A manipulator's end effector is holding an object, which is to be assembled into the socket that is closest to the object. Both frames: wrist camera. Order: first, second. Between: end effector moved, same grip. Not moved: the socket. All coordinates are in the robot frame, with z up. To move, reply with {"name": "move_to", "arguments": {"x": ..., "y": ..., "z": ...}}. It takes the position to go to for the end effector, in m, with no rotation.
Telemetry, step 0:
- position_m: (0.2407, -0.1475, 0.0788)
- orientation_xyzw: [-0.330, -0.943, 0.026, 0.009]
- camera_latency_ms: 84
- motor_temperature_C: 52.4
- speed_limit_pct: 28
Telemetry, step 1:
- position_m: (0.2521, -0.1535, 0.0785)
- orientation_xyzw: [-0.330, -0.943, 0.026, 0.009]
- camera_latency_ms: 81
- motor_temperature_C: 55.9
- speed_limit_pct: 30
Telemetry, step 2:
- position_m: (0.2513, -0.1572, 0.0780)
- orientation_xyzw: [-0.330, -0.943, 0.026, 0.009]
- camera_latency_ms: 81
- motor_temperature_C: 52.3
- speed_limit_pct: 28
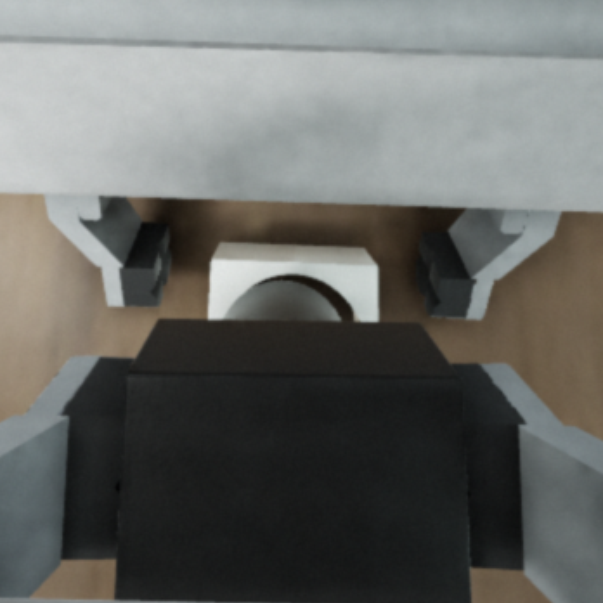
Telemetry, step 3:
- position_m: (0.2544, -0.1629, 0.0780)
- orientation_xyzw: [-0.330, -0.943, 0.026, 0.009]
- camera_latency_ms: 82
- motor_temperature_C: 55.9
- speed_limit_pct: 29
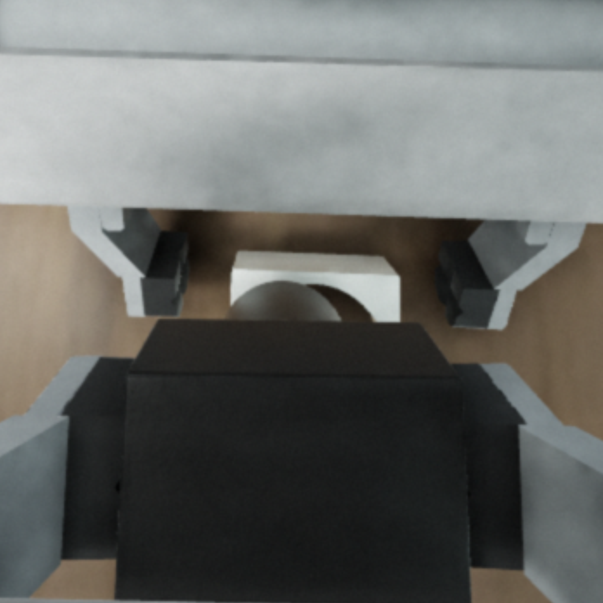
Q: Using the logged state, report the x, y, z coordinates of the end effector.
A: (0.2544, -0.1629, 0.0780)
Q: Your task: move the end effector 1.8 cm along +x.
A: {"name": "move_to", "arguments": {"x": 0.2724, "y": -0.1629, "z": 0.0780}}
